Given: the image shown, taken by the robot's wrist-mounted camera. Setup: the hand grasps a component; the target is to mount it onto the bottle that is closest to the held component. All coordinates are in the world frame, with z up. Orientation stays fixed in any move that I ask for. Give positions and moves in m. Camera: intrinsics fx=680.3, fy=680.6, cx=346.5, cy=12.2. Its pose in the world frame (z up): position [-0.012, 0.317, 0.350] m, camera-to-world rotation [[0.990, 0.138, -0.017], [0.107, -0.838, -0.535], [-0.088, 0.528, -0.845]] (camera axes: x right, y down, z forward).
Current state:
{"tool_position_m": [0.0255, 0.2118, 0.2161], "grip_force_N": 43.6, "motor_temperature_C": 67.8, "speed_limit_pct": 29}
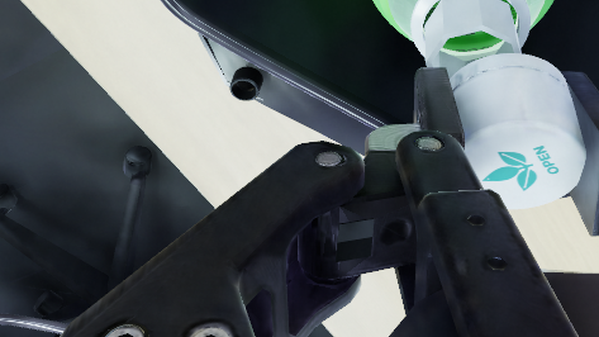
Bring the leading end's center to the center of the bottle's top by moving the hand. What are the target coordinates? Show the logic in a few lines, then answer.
Now at [0.0255, 0.2118, 0.2161]
Move by [-0.0060, 0.0007, -0.0103]
x: 0.0255 - 0.0060 = 0.0195
y: 0.2118 + 0.0007 = 0.2125
z: 0.2161 - 0.0103 = 0.2058
=> [0.0195, 0.2125, 0.2058]
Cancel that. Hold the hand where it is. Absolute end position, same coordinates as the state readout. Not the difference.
[0.0255, 0.2118, 0.2161]
